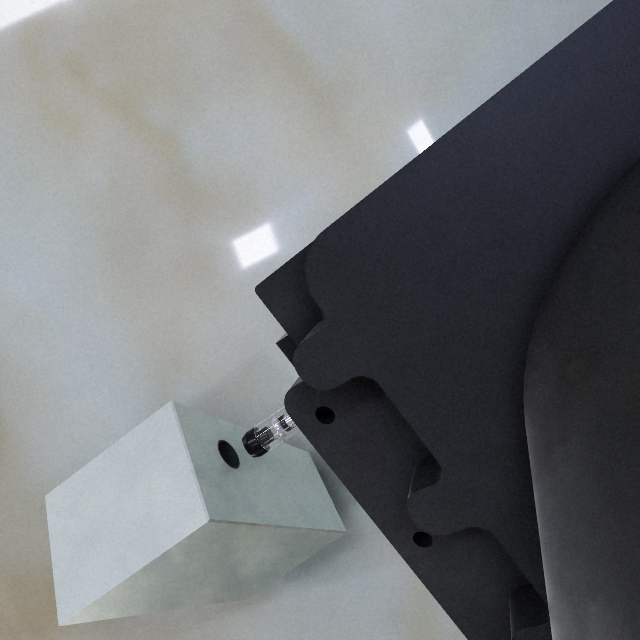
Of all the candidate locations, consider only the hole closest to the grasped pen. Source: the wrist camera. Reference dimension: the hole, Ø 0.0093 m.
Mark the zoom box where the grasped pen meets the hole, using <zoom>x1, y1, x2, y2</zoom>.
<zoom>190, 410, 300, 520</zoom>
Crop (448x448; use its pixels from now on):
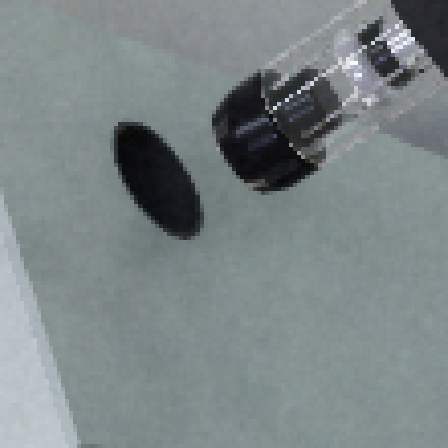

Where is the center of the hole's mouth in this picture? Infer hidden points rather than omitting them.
[157, 179]

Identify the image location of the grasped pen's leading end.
[240, 152]

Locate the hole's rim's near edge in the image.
[134, 195]

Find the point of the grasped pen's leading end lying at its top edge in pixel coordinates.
[210, 105]

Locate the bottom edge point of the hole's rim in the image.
[192, 231]

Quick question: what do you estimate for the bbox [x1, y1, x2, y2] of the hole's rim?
[116, 126, 197, 233]

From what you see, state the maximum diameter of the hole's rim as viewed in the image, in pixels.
123 px

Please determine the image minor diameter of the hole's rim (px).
55 px

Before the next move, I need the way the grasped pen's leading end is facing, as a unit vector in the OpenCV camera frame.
[-0.81, 0.57, 0.11]

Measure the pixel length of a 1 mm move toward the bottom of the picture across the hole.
13.2

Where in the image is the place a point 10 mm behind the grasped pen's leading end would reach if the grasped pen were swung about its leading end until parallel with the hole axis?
[344, 77]

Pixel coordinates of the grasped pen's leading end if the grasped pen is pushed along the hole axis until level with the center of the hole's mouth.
[164, 206]

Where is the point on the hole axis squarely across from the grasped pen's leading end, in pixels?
[232, 125]

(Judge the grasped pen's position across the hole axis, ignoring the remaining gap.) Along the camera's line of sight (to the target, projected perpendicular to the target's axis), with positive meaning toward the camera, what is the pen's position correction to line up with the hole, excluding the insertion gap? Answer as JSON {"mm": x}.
{"mm": -1.6}

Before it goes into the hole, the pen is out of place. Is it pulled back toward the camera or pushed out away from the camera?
Pulled back
